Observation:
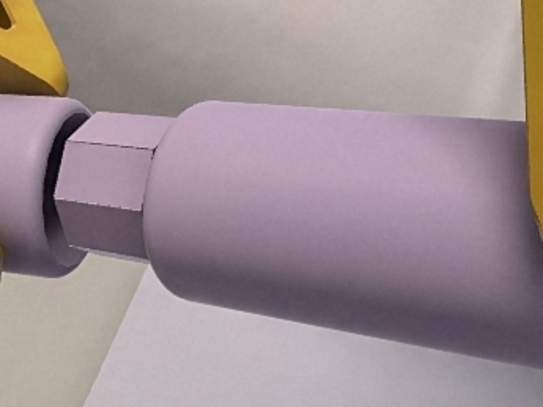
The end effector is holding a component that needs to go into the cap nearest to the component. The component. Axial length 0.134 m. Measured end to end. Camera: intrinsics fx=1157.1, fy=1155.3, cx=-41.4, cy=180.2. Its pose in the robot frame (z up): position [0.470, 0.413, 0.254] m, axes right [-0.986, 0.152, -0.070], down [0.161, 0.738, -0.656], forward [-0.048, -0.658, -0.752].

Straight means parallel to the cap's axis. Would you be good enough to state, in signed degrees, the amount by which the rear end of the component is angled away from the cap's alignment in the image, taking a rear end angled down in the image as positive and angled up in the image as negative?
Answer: +2°

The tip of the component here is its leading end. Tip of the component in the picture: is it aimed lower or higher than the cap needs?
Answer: higher

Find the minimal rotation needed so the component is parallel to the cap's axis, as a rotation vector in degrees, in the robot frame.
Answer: [-2, -8, 10]

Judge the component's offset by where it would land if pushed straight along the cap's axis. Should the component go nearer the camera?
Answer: No

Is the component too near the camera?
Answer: Yes

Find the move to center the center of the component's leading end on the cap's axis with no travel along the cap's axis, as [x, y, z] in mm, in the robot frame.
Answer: [-0.8, -0.3, -2.0]

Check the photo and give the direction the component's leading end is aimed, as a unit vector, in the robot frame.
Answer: [0.68, -0.63, -0.38]

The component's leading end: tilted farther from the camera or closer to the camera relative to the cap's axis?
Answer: farther

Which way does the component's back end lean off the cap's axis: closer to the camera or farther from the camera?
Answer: closer

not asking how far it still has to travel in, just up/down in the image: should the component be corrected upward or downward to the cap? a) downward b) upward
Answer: a

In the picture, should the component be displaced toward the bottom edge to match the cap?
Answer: Yes

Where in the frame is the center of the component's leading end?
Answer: (98, 184)

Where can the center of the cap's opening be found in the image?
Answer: (74, 189)

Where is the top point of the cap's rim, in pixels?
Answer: (82, 111)

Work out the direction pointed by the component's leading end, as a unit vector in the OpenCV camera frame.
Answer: [-0.74, -0.10, 0.66]

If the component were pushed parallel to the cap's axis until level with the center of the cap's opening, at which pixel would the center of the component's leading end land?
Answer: (68, 181)

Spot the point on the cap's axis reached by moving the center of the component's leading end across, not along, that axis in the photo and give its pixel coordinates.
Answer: (104, 192)
